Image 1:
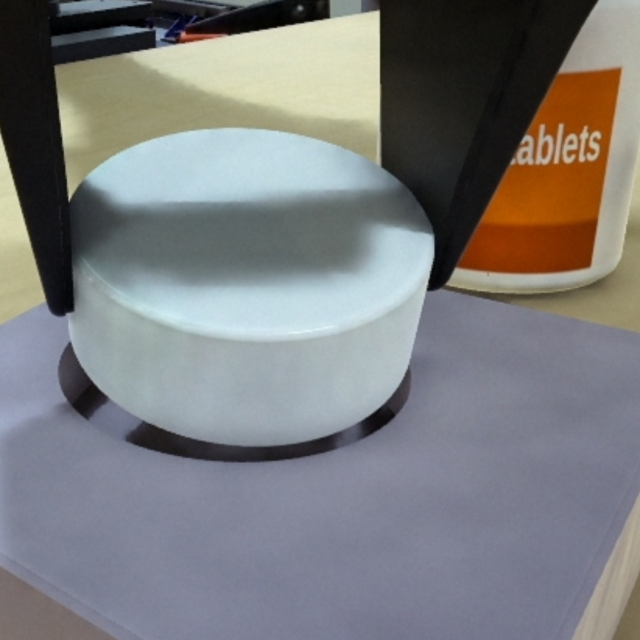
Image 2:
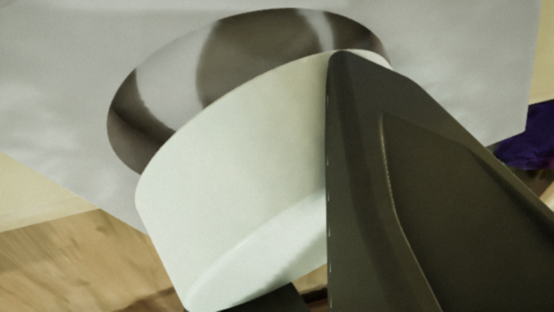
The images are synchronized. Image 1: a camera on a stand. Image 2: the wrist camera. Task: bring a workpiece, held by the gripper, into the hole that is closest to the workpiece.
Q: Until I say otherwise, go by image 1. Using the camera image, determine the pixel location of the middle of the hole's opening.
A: [228, 361]

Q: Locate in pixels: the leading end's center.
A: [234, 318]

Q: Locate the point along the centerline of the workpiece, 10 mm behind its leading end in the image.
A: [239, 259]

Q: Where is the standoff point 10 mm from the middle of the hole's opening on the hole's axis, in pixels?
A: [227, 294]

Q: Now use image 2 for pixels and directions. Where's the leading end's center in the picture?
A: [268, 146]

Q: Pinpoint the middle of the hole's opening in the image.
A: [254, 116]

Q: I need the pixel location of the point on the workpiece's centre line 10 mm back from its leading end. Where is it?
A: [299, 199]

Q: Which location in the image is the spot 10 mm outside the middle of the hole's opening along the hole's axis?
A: [269, 167]

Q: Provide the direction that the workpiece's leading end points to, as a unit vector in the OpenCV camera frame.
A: [-0.48, -0.81, 0.35]

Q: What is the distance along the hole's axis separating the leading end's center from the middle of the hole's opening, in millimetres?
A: 6.5

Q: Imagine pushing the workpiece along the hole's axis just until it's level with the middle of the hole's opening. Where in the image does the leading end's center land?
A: [258, 113]

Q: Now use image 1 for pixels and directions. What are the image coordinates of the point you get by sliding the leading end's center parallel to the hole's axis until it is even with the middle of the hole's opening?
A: [234, 361]

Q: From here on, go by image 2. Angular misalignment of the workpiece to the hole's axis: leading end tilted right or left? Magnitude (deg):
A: 13° left

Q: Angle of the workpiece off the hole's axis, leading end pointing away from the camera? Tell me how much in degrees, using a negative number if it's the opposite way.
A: -9

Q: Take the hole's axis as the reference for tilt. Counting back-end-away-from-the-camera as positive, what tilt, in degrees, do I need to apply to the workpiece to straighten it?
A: -9 degrees

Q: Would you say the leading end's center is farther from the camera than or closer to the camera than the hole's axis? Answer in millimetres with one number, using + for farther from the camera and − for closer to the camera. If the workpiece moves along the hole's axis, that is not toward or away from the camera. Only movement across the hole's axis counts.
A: -0.5

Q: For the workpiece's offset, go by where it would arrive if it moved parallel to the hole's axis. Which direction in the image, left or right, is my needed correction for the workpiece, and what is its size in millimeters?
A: Left, 0.7 mm

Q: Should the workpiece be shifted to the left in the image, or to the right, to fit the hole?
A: It should be shifted to the left.
